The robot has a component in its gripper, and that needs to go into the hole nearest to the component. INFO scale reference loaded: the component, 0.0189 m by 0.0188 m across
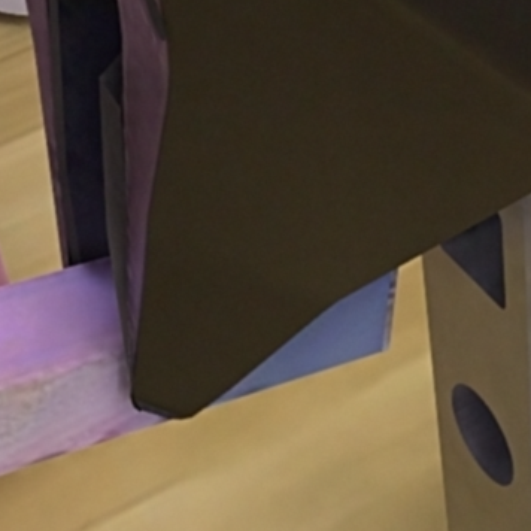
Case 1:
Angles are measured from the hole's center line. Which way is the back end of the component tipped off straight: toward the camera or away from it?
The back end is tipped toward the camera.
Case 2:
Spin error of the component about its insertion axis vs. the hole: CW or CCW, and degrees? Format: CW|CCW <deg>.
CW 5
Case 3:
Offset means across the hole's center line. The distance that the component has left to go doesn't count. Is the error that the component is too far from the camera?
Yes
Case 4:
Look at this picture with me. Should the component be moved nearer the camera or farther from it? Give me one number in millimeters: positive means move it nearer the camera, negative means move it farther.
+9.6 mm
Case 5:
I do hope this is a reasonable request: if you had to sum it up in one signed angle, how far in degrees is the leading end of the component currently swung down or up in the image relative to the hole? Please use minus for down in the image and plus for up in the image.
-7°
